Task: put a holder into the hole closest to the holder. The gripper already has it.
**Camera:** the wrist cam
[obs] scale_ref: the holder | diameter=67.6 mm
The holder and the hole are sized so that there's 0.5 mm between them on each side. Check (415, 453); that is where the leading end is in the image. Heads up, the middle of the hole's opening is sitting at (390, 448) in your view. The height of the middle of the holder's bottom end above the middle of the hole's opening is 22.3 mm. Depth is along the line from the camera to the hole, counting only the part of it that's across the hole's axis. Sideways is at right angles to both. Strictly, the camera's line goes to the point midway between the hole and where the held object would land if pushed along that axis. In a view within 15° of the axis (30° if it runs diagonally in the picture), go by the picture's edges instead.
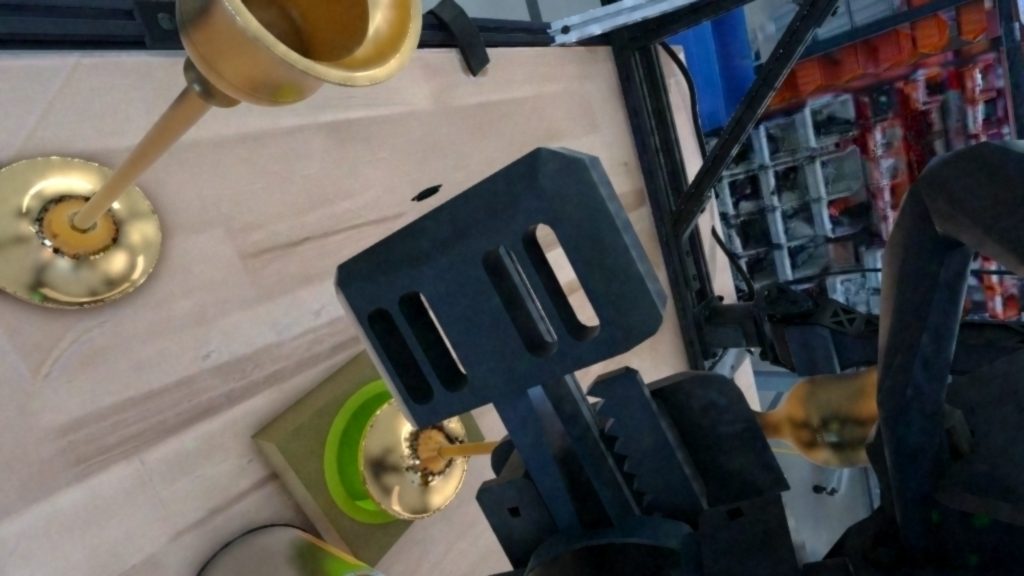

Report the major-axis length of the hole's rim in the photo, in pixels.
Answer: 124 px
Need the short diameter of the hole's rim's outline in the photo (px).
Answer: 96 px
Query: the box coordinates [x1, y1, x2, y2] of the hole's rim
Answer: [336, 389, 437, 510]
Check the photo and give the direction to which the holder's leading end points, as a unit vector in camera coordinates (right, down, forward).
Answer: [-0.63, 0.27, 0.73]
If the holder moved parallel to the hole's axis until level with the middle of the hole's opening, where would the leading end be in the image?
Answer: (392, 448)
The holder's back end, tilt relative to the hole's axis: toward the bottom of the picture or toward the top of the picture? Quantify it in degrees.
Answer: up, 8 deg
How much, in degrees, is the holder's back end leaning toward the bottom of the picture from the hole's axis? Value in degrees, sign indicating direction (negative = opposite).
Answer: -8
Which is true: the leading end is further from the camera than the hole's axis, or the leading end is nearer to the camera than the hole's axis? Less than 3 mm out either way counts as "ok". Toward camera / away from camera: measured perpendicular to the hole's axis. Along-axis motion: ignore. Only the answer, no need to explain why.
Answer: ok
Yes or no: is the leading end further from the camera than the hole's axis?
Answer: yes
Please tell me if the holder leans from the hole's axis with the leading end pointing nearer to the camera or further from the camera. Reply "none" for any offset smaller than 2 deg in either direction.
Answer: further
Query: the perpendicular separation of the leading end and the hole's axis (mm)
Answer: 1.6 mm
